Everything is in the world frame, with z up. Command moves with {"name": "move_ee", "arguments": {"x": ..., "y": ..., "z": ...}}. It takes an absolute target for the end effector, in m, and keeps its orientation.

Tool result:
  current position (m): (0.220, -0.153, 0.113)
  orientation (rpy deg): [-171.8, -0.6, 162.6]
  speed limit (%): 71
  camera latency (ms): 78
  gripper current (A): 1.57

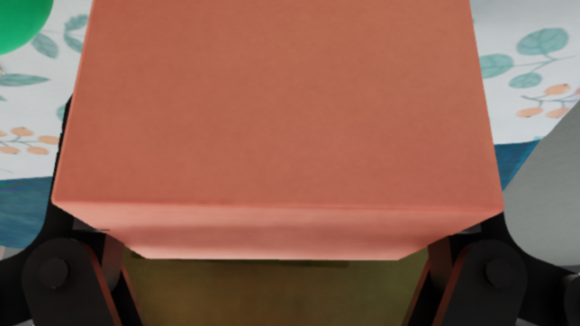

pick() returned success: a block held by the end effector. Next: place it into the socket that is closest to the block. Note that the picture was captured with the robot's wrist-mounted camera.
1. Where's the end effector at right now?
(0.220, -0.153, 0.113)
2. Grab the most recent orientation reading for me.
[-171.8, -0.6, 162.6]
